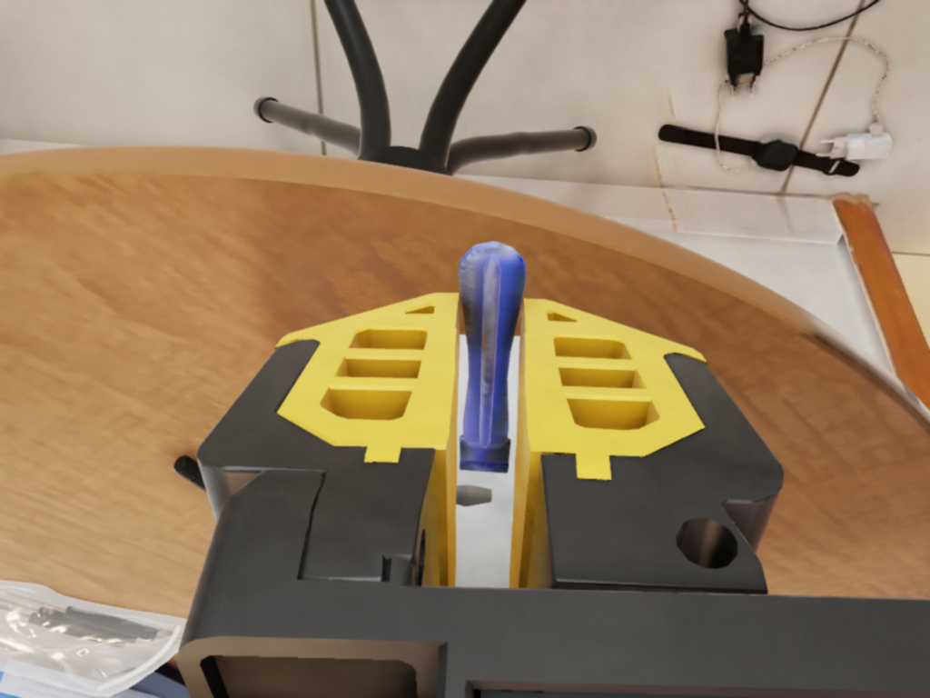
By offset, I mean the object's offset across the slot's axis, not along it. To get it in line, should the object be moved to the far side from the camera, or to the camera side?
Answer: To the far side from the camera, 2.8 mm.
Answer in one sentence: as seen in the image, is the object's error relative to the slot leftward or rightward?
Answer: Its error is rightward.
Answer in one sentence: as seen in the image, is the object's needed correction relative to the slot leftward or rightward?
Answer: Its needed correction is leftward.
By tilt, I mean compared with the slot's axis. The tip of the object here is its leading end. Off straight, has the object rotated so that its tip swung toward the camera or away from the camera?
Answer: Away from the camera
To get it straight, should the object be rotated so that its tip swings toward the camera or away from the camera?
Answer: Toward the camera
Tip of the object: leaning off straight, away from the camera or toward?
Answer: Away
